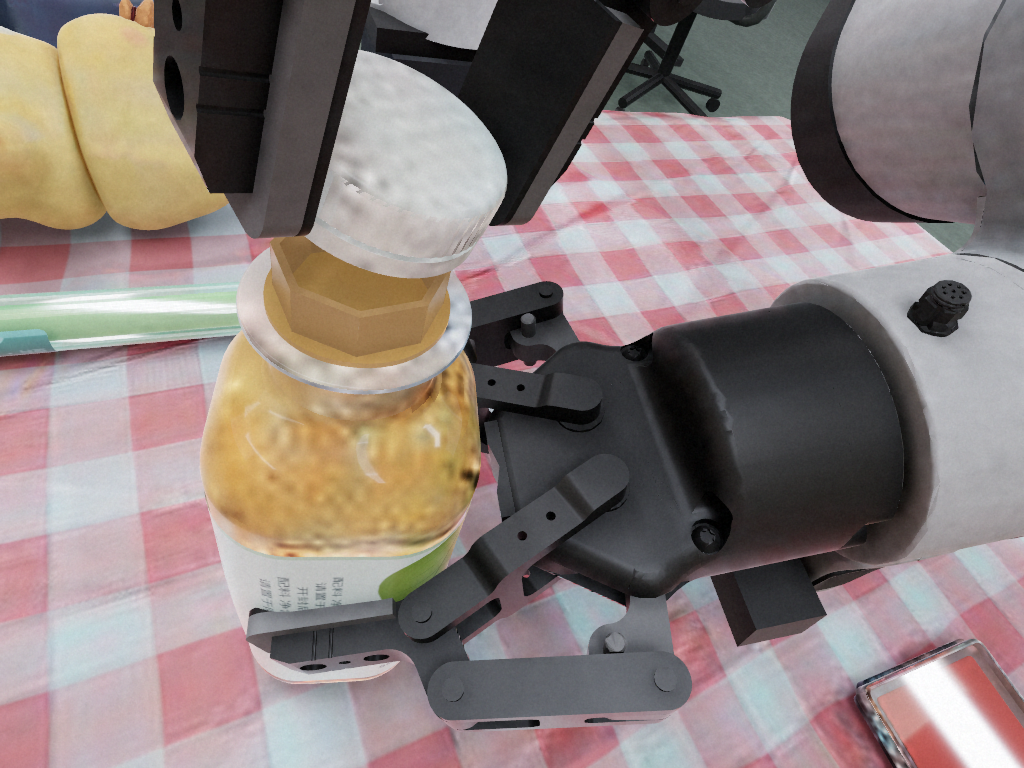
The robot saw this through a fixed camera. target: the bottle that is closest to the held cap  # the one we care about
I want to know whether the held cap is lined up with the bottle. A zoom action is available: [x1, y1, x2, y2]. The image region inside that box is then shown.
[240, 50, 580, 390]
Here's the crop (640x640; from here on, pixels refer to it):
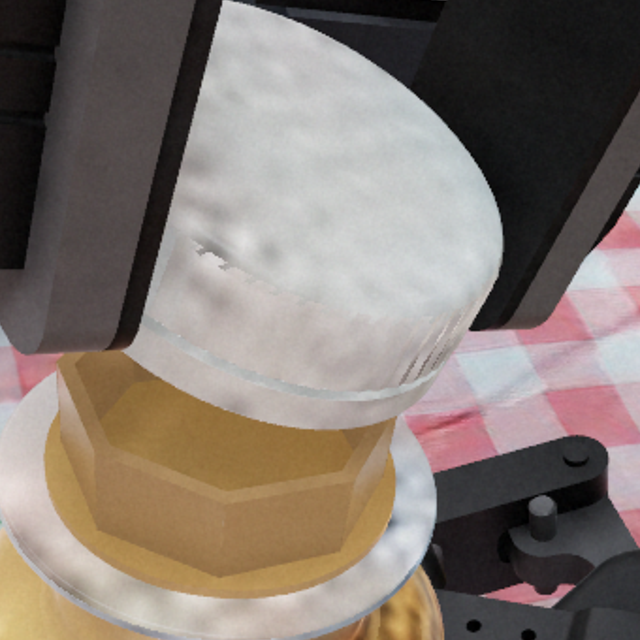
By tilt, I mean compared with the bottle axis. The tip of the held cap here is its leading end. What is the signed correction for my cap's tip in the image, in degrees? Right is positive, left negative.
14.4°
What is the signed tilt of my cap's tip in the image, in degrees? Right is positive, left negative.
-14.4°
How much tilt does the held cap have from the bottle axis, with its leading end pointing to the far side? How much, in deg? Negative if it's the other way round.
4.0
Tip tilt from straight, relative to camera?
4.0° away from the camera.
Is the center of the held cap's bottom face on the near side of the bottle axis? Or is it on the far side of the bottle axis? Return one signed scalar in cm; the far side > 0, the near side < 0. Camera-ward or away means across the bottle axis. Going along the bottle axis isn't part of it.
0.30
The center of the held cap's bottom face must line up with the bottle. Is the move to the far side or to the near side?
near side
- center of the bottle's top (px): [233, 384]
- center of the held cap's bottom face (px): [256, 270]
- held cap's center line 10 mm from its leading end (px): [296, 176]
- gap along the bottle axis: 1.03 cm
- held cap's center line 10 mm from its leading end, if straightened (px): [265, 162]
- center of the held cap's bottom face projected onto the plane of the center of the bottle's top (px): [248, 365]
